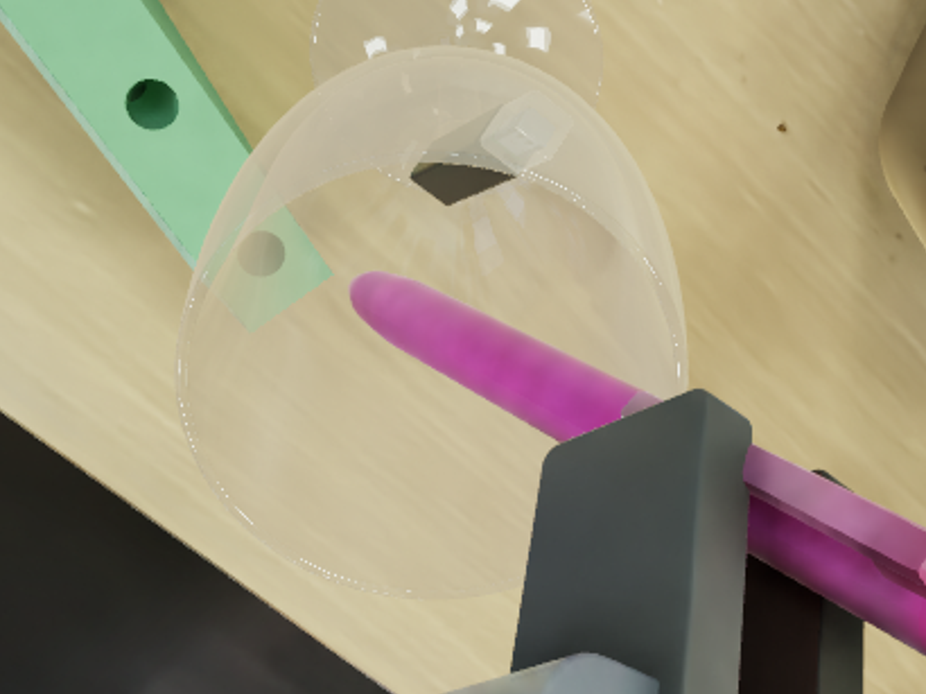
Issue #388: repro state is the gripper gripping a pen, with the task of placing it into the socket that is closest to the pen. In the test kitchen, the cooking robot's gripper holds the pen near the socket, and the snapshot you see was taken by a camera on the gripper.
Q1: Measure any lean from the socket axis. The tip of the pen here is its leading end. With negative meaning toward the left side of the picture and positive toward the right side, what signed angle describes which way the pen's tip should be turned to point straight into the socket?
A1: +3°

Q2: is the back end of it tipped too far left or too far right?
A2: right

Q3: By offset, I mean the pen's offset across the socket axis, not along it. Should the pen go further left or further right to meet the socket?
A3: right

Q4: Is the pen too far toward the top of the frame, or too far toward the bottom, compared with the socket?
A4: Too far toward the top

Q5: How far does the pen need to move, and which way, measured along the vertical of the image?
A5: 3.8 mm toward the bottom

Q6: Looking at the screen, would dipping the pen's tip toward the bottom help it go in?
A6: No
